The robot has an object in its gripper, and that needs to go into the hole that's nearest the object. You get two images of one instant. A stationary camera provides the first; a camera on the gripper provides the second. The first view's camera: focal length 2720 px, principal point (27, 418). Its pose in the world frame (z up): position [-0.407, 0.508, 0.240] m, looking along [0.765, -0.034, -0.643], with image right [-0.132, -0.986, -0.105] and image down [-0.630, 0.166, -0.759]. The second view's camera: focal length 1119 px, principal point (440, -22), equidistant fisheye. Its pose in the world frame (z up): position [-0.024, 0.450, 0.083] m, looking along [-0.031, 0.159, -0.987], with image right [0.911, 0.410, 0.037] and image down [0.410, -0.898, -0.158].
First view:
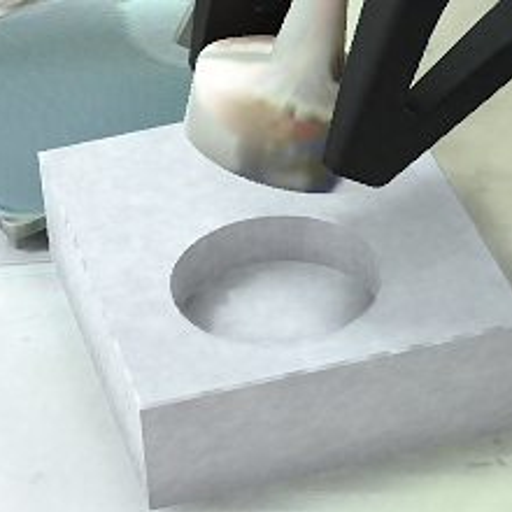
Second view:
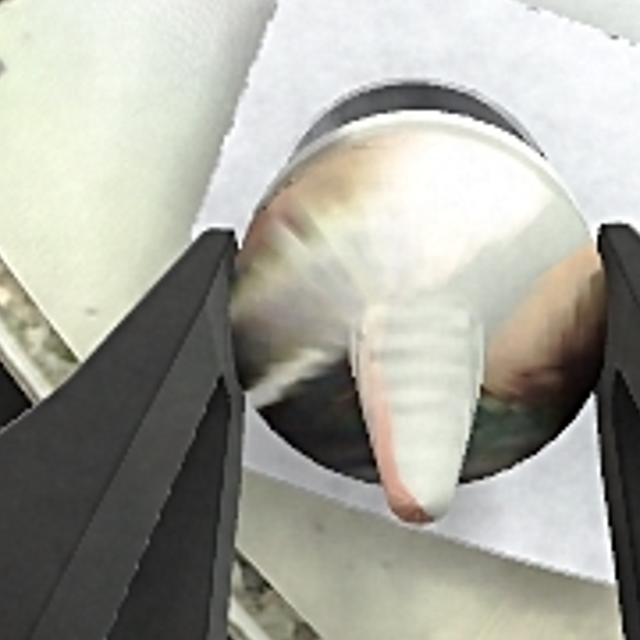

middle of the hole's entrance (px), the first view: (275, 278)
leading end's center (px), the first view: (286, 147)
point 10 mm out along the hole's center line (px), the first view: (273, 234)
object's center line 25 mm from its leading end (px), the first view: (317, 16)
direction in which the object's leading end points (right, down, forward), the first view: [-0.17, 0.84, 0.51]
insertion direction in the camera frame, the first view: [0.11, 0.76, 0.64]
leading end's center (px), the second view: (417, 276)
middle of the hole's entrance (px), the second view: (413, 224)
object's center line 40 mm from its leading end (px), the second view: (419, 493)
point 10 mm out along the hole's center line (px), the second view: (415, 229)
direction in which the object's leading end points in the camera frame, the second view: [-0.02, -0.15, 0.99]
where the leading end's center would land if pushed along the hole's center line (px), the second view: (414, 254)
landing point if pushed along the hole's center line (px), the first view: (293, 269)
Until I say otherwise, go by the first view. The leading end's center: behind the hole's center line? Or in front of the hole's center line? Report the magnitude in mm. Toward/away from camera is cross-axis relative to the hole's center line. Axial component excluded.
behind, 2.3 mm
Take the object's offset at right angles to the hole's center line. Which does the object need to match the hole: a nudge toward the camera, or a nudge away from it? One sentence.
It needs a nudge toward the camera.
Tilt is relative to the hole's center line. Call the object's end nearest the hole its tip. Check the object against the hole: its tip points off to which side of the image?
Left
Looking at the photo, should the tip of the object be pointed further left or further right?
It should be pointed further right.
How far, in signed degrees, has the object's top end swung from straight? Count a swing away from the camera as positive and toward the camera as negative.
+10°
